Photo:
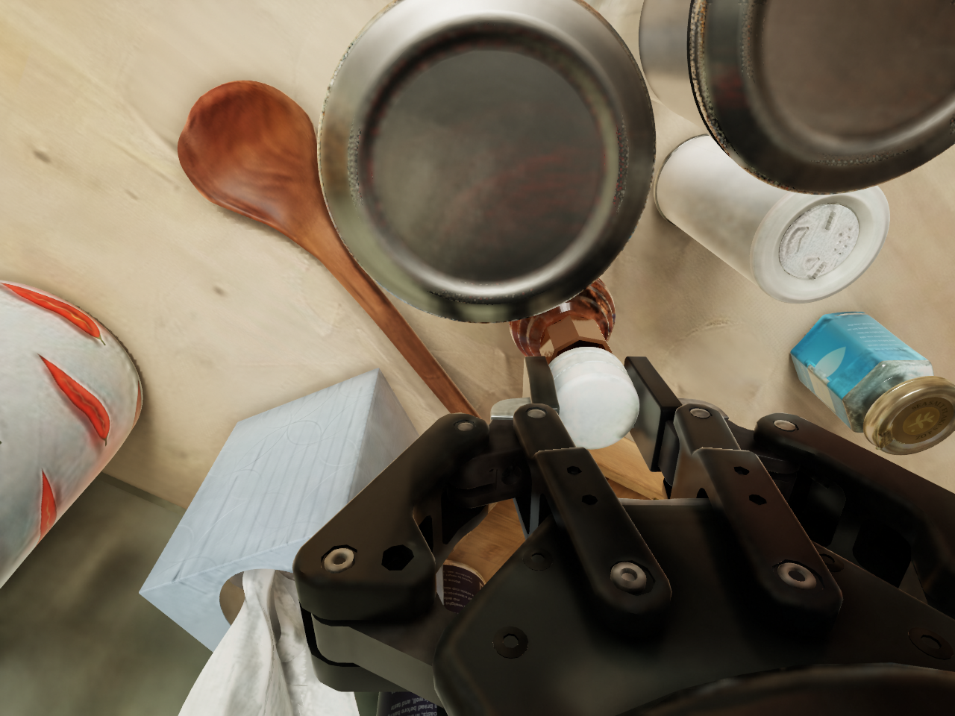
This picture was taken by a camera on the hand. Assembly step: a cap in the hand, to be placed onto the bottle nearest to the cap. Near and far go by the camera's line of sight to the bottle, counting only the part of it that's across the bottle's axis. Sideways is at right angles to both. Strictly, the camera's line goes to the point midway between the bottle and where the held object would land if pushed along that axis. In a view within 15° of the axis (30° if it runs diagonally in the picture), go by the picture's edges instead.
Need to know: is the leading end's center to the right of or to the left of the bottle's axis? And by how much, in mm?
1.7 mm left
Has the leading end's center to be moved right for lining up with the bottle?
yes
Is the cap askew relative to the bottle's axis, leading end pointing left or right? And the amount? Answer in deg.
0°
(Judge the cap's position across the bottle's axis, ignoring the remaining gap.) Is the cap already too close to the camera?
No
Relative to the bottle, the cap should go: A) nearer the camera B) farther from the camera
A
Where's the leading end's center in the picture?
(583, 384)
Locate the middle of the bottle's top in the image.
(581, 366)
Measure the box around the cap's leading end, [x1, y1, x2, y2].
[540, 345, 626, 421]
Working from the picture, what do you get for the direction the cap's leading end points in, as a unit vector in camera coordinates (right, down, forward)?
[0.00, -0.43, 0.90]
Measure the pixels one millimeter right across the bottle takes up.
2.9
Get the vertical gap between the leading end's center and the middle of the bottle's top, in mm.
3.9
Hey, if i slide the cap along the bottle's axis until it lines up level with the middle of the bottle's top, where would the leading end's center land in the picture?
(580, 378)
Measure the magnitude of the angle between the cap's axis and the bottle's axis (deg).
6
